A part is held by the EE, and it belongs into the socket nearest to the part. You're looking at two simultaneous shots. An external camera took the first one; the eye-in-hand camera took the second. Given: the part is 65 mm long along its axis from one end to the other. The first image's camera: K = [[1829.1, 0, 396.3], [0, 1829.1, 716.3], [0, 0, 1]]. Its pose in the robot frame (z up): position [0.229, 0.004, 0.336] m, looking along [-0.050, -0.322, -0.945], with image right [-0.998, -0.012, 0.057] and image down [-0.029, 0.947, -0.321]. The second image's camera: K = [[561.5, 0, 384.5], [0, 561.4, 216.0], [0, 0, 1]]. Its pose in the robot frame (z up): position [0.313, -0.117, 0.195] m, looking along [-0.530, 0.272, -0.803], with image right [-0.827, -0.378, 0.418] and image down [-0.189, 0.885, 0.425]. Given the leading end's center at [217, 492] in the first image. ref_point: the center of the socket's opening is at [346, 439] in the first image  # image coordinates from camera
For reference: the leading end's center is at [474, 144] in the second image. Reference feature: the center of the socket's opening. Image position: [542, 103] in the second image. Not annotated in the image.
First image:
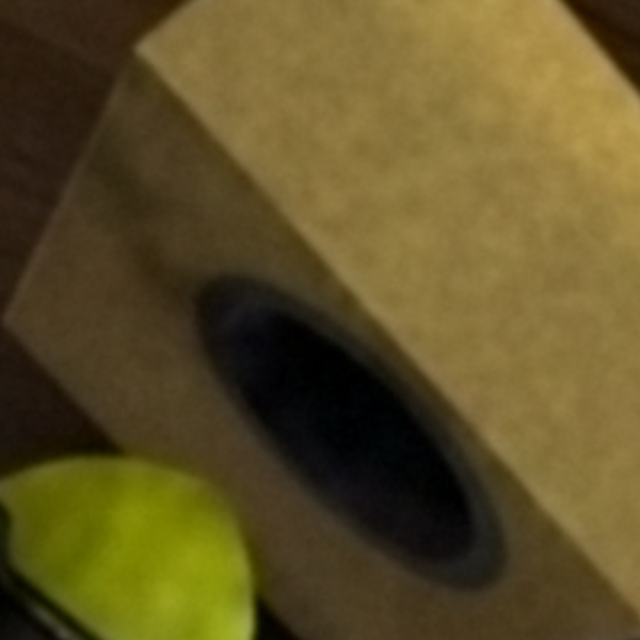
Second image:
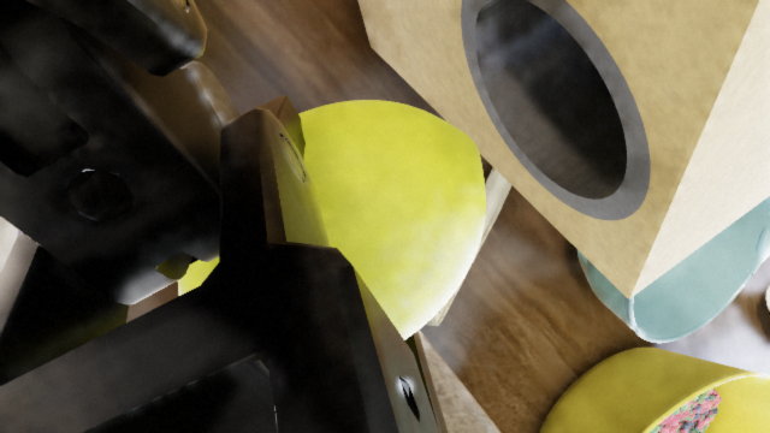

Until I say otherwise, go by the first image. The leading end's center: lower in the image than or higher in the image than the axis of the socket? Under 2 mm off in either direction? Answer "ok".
Higher
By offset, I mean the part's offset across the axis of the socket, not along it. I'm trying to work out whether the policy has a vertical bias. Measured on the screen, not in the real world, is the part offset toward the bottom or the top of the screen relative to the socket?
Top
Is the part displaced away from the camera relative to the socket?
No
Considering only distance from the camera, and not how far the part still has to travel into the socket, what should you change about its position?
Move it farther from the camera
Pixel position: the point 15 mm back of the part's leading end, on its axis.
[141, 567]
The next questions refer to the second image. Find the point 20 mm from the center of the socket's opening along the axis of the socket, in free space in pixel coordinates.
[467, 152]
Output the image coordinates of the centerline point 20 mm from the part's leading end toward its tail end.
[389, 199]
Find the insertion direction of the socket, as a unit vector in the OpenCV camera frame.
[0.83, -0.54, 0.14]
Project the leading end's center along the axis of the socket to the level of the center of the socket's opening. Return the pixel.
[557, 90]
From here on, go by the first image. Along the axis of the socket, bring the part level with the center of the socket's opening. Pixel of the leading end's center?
[320, 394]
